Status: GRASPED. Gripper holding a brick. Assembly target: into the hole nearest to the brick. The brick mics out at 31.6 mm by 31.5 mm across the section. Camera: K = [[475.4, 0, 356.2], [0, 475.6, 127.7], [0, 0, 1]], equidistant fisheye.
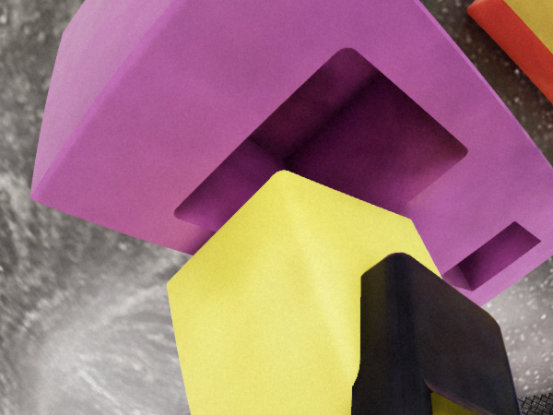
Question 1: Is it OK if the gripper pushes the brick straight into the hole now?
Not yet. Turn the brick 4 deg clockwise, as seen from its rear end. Move the brick 10.0 mm to the right and 12.3 mm nearer to the camera. Then guide it straight in.
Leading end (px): x=291, y=254
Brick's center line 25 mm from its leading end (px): x=341, y=393
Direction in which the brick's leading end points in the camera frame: [-0.35, -0.66, 0.66]
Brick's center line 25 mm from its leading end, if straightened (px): x=342, y=393
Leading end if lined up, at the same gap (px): x=336, y=191
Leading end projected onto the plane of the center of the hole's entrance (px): x=288, y=245
